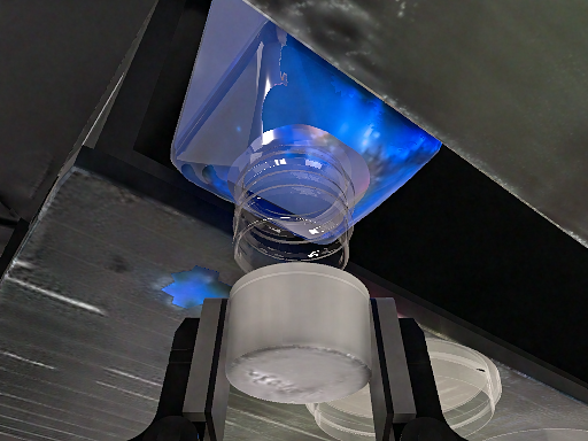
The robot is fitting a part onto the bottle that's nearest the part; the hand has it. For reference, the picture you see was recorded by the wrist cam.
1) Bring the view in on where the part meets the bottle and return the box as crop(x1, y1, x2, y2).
crop(190, 151, 480, 441)
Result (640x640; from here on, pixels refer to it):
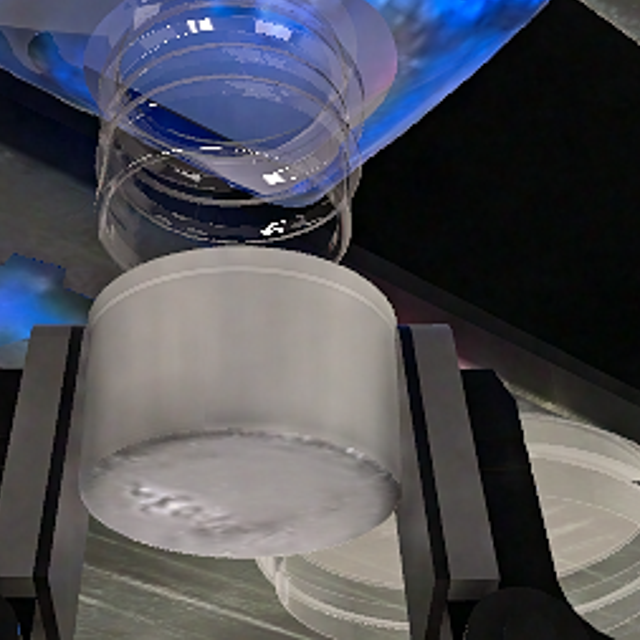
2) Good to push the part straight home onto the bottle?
Not yet. Swing the part's rear end 4° to the near side, pivoting on its leading end. Shift the part 3.1 mm left and 9.7 mm to the near side. Then slide it straight on.
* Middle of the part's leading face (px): (241, 332)
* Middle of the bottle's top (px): (221, 233)
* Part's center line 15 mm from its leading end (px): (240, 437)
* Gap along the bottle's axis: 8.8 mm
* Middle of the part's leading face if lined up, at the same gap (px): (219, 287)
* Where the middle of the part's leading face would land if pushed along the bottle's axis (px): (243, 279)
